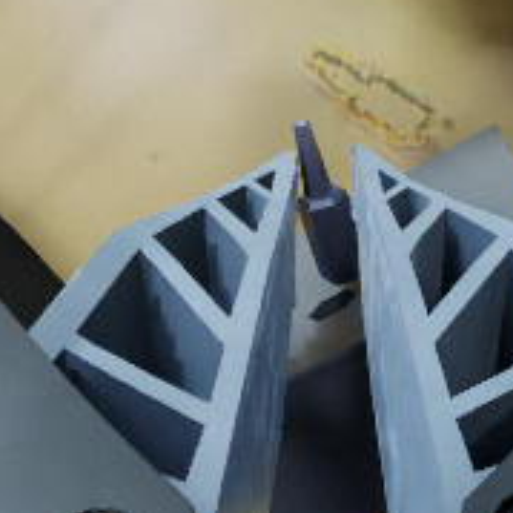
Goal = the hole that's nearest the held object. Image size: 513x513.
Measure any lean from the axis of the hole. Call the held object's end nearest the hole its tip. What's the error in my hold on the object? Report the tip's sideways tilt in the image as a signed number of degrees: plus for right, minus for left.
-11°
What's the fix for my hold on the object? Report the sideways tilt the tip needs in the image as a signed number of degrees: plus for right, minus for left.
11°
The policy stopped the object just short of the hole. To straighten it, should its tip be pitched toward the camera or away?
Its tip should be pitched toward the camera.
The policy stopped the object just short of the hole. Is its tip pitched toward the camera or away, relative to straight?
Its tip is pitched away from the camera.
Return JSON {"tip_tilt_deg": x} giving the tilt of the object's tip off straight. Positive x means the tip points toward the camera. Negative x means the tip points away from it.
{"tip_tilt_deg": -16}
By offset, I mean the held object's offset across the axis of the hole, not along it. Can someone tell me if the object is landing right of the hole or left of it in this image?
It's landing right of it.
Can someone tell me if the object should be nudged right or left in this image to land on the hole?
It should be nudged left.
